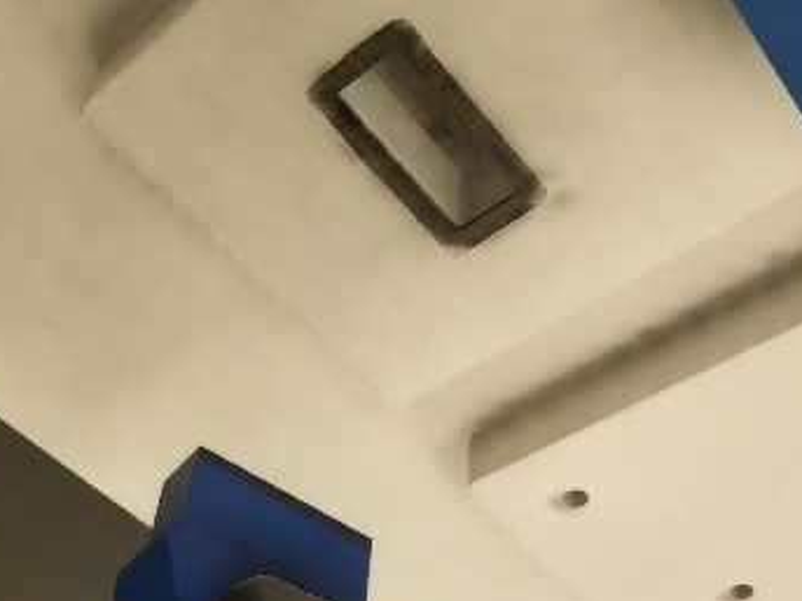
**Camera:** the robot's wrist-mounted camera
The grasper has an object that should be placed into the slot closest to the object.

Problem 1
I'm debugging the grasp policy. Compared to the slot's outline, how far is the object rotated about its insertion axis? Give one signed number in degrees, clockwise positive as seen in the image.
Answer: -12°

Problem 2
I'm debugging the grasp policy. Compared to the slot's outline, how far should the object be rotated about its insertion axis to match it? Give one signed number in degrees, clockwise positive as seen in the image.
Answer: 12°

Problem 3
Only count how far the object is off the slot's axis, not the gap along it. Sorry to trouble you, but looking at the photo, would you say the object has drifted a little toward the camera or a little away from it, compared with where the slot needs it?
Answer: away

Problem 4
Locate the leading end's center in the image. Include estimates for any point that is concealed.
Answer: [269, 511]

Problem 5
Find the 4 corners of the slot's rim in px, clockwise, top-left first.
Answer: [334, 95], [396, 47], [519, 194], [457, 233]

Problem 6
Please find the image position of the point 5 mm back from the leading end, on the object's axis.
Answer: [262, 555]

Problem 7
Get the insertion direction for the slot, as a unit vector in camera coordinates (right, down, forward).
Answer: [0.11, -0.77, 0.62]

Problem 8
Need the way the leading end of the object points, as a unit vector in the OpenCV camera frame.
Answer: [0.11, -0.79, 0.61]

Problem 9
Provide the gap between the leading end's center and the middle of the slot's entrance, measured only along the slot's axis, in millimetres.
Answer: 35

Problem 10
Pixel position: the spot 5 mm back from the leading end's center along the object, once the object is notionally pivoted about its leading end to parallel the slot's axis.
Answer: [262, 554]

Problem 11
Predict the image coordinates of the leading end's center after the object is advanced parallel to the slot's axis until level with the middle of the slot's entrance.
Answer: [312, 267]

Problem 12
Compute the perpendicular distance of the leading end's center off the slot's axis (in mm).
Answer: 19
